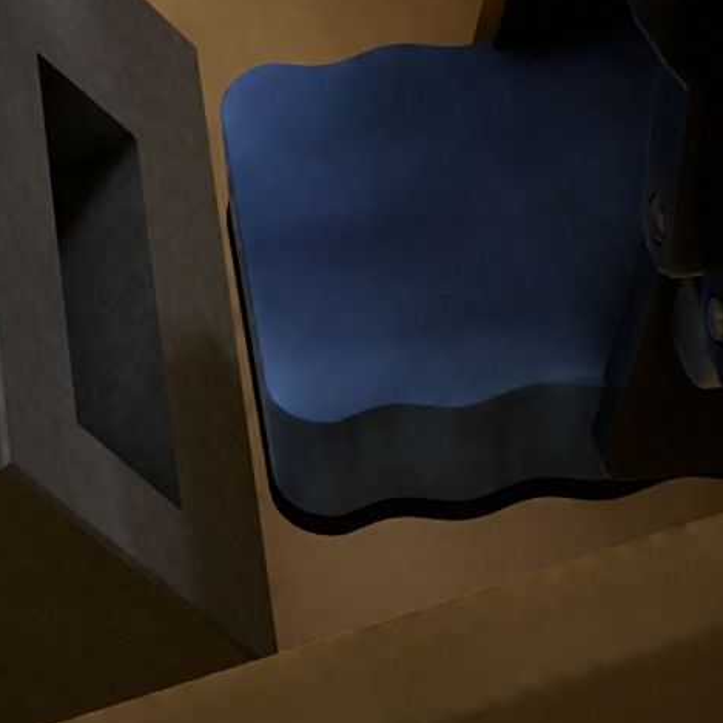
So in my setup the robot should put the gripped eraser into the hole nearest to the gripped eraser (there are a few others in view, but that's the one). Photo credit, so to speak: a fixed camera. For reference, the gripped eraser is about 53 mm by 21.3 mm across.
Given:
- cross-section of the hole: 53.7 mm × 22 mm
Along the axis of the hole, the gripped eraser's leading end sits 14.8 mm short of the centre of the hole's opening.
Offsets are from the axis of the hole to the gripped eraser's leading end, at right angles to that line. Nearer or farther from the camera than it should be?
nearer
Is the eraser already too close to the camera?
Yes
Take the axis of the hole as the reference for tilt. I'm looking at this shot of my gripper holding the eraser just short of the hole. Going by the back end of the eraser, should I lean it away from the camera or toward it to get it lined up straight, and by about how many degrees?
Toward the camera, 22.9°
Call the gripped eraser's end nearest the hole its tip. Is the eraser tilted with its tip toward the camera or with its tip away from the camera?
It's tilted 22.9° with its tip toward the camera.
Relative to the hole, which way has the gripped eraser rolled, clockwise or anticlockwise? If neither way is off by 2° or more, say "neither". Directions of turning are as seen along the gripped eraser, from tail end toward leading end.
neither
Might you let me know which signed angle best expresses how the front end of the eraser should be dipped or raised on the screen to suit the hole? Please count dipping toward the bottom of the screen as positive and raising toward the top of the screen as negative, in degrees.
+16.2°
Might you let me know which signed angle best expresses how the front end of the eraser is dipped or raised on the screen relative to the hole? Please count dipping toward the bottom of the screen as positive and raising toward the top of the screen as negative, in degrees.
-16.2°
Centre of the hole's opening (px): (108, 276)
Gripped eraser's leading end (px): (242, 303)
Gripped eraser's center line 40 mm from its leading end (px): (593, 254)
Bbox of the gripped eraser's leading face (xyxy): [210, 87, 274, 524]
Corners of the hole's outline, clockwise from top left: (36, 47), (136, 137), (182, 512), (77, 427)
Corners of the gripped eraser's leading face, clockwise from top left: (210, 87), (263, 413), (274, 524), (223, 203)
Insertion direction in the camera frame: [-0.85, 0.38, 0.37]
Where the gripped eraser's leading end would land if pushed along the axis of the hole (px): (131, 352)
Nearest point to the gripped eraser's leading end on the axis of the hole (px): (218, 226)
